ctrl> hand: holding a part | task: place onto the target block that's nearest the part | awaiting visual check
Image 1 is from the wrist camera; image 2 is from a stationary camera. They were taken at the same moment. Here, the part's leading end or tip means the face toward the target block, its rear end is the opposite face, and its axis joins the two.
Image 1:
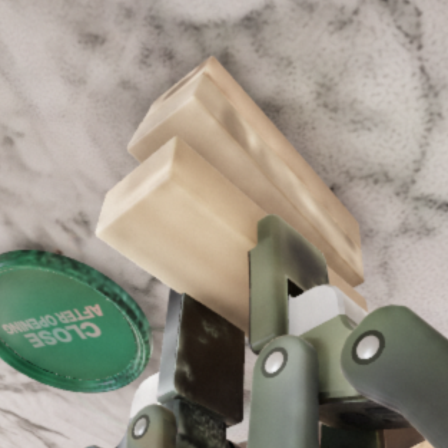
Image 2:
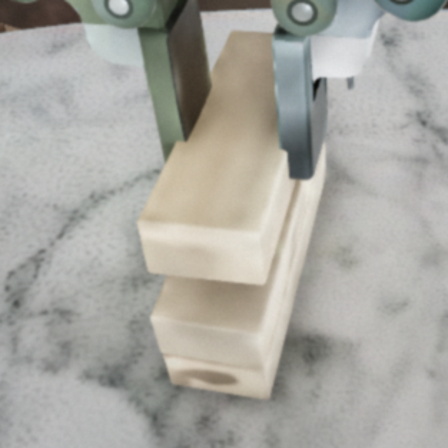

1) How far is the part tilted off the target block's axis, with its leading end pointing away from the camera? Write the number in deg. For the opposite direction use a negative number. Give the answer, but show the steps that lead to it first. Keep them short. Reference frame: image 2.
If it were straight, the part would be seen about 44° from end-on
It's seen about 52° from end-on
Its rear end leans 52 - 44 = 8° away from the camera, so its leading end points toward the camera
So: -8
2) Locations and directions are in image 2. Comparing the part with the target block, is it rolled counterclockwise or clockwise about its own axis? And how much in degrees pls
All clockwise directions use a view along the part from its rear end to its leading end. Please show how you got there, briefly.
Across its leading end, its midline runs from [197, 161] to [299, 170]
Matched to the target block, that would run from [198, 160] to [299, 170]
So it's rolled about 1° counterclockwise
So: 1 deg counterclockwise
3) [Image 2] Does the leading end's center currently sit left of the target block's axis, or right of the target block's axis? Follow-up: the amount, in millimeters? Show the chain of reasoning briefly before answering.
Leading end at [248, 165], target block at [246, 198]
Gap along the axis ≈ 11.0 mm
Pushed straight on, it lands at [251, 196]
Its miss has a component of 6.0 px right
Scale that way ≈ 4.05 px/mm
Offset = 6.0 / 4.05 = 1.5 mm
So: 1.5 mm right
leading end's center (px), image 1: [248, 252]
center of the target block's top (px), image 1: [253, 221]
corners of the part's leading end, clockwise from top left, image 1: [105, 193], [176, 133], [366, 298], [299, 334]
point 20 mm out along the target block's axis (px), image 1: [246, 271]
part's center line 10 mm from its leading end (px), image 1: [248, 280]
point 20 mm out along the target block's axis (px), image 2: [238, 141]
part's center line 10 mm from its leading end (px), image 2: [244, 131]
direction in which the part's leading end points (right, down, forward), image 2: [0.03, 0.77, 0.64]
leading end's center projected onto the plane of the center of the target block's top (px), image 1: [251, 225]
